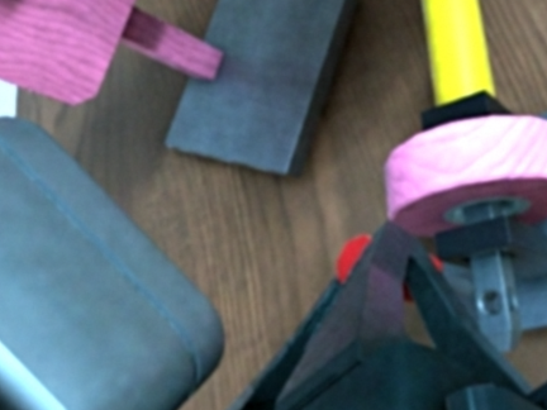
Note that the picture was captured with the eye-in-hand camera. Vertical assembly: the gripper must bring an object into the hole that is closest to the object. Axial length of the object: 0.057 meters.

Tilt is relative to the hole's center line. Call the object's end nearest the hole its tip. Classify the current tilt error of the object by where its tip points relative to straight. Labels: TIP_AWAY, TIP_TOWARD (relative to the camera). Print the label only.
TIP_TOWARD

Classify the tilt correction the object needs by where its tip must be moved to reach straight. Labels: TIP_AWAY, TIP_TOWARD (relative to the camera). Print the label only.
TIP_AWAY

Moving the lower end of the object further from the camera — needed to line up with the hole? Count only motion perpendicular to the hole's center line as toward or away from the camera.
no

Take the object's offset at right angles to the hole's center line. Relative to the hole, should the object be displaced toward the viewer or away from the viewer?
Toward the viewer

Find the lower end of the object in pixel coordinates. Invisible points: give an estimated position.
[473, 290]

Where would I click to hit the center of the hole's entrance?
[490, 302]

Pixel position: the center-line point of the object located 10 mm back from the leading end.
[456, 286]

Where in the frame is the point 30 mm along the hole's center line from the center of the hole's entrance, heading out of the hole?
[448, 295]

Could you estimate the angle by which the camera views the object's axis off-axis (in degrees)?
34.7

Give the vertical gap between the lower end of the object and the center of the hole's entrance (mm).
2

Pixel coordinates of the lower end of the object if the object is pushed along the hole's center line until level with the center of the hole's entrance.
[476, 290]

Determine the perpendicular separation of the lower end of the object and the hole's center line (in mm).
7
